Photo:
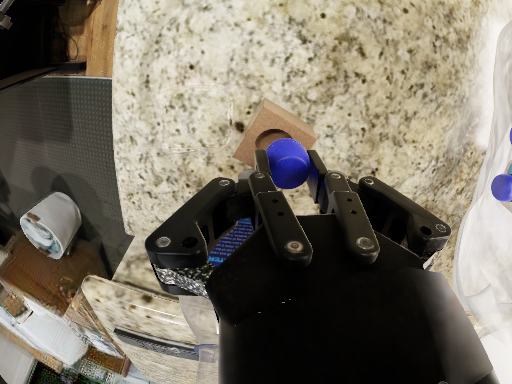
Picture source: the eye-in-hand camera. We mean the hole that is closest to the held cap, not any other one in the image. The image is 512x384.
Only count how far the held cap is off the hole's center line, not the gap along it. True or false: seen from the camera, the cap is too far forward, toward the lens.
True

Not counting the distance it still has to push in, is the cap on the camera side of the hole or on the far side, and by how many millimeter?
On the camera side, 1.8 mm.

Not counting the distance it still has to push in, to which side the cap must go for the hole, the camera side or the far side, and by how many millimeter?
To the far side, 1.8 mm.

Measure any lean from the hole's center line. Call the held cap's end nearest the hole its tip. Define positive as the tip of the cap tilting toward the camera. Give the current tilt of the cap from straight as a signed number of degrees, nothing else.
5

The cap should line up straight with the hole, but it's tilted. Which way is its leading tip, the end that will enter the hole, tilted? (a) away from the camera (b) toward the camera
b

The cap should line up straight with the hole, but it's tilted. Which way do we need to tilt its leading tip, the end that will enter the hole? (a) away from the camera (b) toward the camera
a

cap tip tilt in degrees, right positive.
-5

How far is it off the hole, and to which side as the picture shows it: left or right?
7.2 mm to the right

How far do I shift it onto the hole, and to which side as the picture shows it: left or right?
7.2 mm to the left
